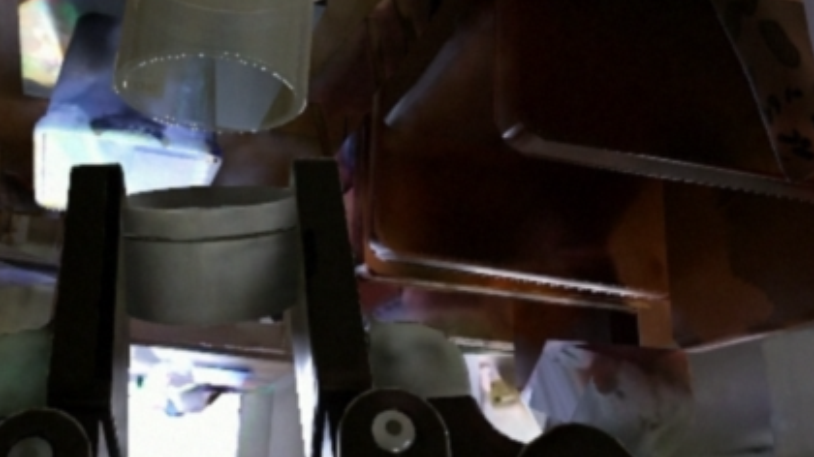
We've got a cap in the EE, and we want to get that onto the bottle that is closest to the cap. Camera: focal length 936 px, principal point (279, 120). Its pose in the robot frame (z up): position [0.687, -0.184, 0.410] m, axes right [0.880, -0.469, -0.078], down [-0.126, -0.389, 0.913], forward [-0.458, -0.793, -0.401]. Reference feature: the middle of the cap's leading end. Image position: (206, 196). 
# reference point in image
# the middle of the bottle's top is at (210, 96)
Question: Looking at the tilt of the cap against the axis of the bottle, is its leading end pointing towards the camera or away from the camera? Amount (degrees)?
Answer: 26 deg towards
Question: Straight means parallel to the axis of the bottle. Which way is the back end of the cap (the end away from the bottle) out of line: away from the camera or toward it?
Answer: Away from the camera
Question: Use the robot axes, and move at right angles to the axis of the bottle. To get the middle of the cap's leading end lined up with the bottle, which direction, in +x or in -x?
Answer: +x
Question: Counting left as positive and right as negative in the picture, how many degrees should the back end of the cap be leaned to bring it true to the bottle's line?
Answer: 9°
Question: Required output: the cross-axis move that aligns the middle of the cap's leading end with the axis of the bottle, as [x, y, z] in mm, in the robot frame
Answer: [5.3, 9.7, 0.0]
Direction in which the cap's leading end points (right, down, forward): [-0.04, -1.00, -0.05]
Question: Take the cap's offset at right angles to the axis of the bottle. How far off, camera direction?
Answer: 11.0 mm too far from the camera.
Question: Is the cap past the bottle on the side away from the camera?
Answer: Yes
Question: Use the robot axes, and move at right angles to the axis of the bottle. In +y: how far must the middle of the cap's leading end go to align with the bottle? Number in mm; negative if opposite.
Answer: 9.7
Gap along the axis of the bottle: 10.4 mm
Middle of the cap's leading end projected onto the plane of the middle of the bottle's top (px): (214, 128)
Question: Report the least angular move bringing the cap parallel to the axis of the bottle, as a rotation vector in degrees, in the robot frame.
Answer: [-27, 7, 0]
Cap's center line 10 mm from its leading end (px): (209, 266)
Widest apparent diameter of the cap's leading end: 189 px
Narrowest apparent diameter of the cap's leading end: 25 px
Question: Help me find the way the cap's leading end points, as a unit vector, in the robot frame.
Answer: [0.12, 0.45, -0.89]
